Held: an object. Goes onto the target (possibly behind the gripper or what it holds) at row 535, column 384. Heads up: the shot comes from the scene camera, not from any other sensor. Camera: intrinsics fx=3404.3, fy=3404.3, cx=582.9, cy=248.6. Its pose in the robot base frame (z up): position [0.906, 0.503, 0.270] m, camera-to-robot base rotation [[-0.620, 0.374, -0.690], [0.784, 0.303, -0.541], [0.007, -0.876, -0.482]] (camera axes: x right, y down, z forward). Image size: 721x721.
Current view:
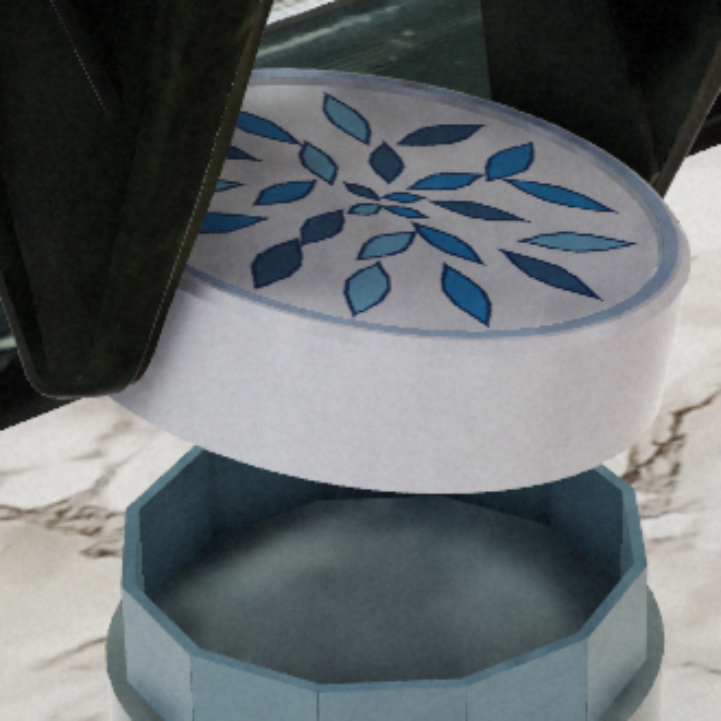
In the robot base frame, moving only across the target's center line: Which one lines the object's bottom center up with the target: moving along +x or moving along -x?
-x
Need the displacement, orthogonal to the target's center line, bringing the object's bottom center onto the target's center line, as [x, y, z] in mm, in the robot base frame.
[-3.1, 0.0, 0.0]
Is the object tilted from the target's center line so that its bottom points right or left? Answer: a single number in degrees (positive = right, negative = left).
-10
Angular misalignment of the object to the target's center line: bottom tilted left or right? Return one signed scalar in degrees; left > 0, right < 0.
10
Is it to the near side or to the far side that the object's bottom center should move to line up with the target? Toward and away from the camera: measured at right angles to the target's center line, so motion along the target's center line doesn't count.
far side
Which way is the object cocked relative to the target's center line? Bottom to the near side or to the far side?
near side
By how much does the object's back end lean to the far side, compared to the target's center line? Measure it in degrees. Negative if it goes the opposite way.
3
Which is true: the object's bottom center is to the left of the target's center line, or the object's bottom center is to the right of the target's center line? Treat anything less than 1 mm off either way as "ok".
left
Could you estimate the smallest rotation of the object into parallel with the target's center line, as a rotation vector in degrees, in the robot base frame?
[6, 9, 0]
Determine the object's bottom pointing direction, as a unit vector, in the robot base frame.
[0.16, -0.10, -0.98]
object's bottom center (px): (359, 334)
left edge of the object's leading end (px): (48, 293)
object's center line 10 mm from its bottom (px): (374, 247)
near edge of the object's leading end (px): (365, 489)
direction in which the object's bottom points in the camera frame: [-0.18, 0.89, 0.42]
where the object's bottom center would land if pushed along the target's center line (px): (365, 547)
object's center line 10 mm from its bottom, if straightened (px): (356, 249)
